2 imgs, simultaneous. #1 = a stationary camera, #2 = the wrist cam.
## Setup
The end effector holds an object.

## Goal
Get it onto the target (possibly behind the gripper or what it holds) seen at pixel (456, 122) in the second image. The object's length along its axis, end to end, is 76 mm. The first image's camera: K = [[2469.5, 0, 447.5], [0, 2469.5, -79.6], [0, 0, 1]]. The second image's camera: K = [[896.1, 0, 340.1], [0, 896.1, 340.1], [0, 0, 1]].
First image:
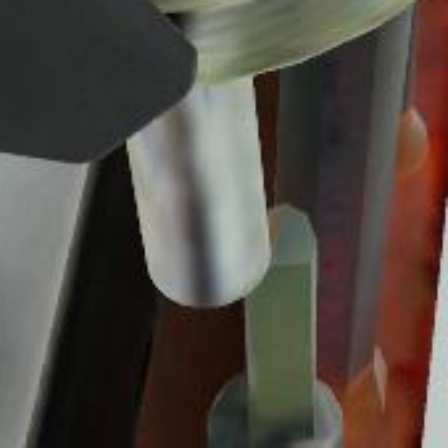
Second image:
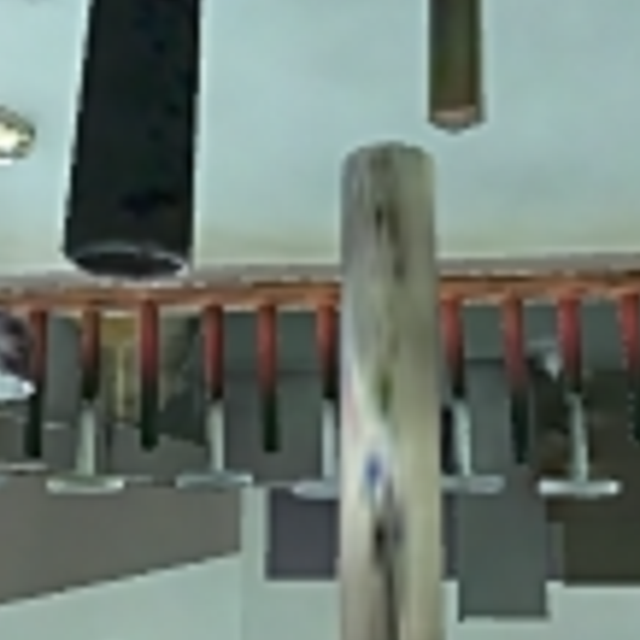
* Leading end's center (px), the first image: [208, 255]
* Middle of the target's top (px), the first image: [278, 234]
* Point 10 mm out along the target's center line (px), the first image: [281, 178]
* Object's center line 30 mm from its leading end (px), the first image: [183, 69]
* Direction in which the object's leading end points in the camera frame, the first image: [0.01, 0.67, 0.74]
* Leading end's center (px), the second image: [388, 165]
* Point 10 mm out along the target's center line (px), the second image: [458, 190]
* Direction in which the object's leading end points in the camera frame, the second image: [0.01, -0.96, 0.27]
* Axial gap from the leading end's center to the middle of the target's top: 8.3 mm
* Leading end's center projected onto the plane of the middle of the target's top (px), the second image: [388, 107]
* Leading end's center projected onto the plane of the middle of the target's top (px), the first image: [207, 301]
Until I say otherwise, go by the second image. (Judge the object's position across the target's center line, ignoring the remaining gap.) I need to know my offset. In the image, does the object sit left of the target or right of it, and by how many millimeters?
Left of it, 9.4 mm
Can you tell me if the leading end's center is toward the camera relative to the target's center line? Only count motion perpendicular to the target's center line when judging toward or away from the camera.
Yes
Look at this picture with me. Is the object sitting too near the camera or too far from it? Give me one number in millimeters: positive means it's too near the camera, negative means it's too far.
+6.0 mm
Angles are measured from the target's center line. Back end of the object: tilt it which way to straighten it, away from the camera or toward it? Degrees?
Away from the camera, 5.0°
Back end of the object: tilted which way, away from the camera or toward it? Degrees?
Toward the camera, 5.0°
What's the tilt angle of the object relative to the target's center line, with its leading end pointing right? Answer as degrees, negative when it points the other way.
0.4
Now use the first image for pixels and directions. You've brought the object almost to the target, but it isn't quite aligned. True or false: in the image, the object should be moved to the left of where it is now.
False
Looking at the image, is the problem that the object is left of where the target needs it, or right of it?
It's left of it.
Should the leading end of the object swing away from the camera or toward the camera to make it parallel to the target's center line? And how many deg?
Away, 0.2 deg
